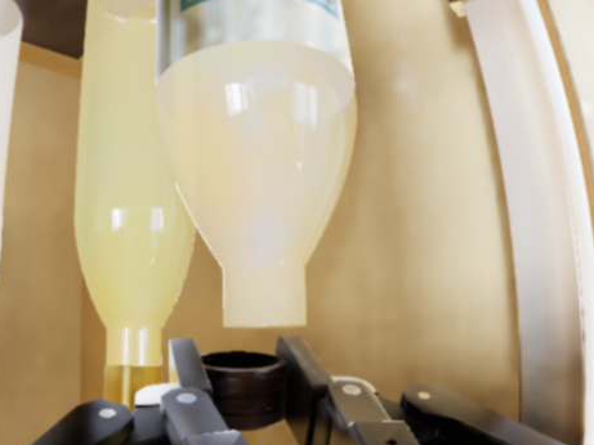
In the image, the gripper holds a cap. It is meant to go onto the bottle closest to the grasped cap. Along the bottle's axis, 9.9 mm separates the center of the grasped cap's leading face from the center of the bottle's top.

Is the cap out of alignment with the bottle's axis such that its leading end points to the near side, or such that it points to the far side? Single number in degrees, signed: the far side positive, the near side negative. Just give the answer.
-12
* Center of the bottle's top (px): [265, 326]
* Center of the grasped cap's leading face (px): [238, 359]
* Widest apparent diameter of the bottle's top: 82 px
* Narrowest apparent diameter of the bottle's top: 5 px
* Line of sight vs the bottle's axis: 86°
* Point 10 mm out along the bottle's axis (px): [265, 359]
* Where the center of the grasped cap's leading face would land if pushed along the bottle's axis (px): [238, 327]
